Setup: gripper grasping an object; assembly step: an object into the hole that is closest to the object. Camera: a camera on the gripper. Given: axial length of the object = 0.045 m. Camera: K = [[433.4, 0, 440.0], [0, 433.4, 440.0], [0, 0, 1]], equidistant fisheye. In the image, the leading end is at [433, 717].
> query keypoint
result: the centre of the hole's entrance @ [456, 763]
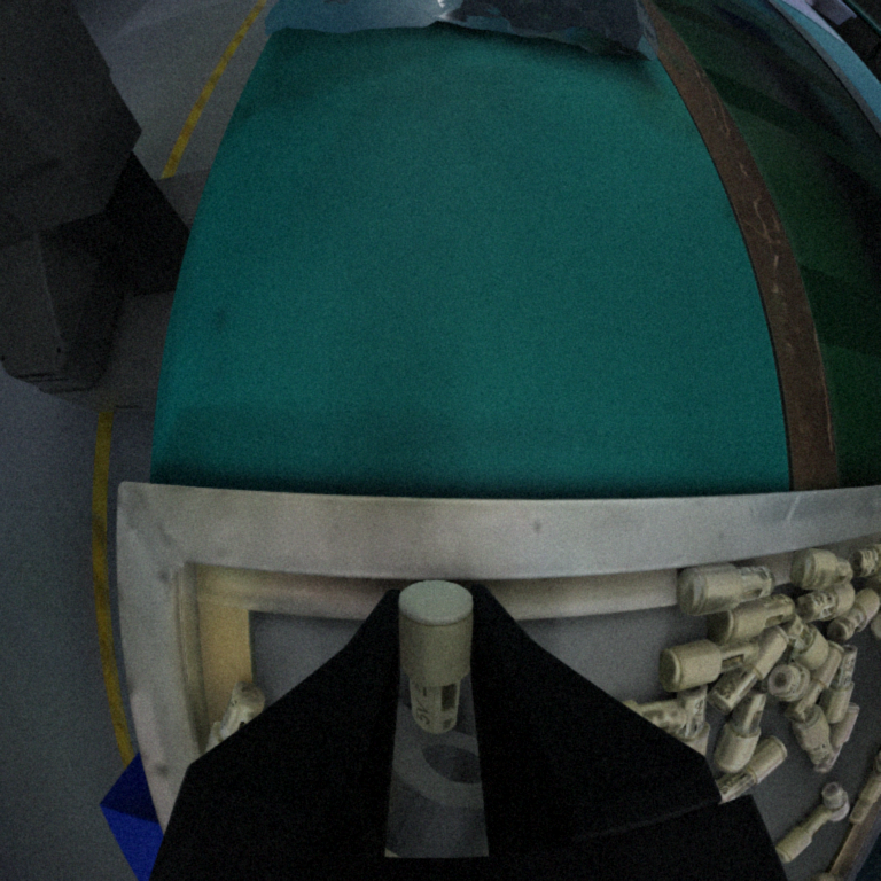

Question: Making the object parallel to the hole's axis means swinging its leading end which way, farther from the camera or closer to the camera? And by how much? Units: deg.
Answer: Closer, 25°

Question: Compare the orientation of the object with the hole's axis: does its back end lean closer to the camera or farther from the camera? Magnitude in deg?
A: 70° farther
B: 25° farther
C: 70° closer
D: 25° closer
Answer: D
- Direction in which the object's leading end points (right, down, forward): [-0.02, 0.98, 0.19]
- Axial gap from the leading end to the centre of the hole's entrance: 14.0 mm
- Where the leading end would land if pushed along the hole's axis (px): [419, 752]
